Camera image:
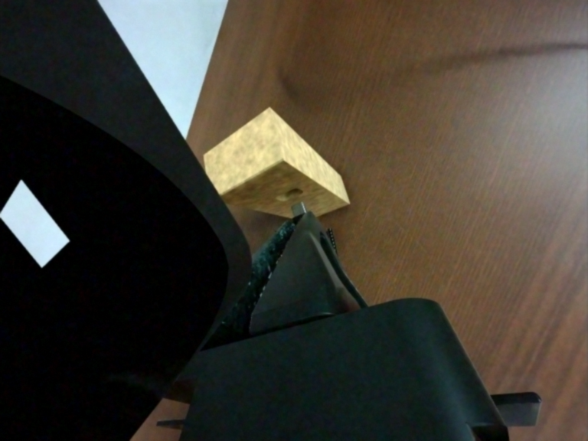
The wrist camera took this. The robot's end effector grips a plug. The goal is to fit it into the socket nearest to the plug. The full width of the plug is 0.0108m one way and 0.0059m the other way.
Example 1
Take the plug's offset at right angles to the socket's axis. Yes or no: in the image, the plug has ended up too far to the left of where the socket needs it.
No
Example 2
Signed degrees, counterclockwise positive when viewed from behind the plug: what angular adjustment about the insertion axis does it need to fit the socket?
+16
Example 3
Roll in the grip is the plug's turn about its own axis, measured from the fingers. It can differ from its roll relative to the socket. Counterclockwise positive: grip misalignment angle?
-15°
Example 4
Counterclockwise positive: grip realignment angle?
+15°
